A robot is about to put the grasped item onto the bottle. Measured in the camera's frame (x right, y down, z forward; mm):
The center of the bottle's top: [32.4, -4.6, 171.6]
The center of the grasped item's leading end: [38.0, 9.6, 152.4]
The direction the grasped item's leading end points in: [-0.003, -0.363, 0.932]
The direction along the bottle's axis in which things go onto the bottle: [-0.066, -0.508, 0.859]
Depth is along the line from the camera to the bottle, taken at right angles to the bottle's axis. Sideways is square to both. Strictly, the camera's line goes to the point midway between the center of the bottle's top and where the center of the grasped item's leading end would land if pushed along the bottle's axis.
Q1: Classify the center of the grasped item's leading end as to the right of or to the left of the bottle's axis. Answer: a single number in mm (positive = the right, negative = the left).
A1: 2
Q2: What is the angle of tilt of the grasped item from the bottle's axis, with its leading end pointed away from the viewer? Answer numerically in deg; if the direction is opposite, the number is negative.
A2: 10
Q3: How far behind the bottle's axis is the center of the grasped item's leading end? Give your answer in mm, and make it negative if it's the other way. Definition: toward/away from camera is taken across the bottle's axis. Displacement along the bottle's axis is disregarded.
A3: 4
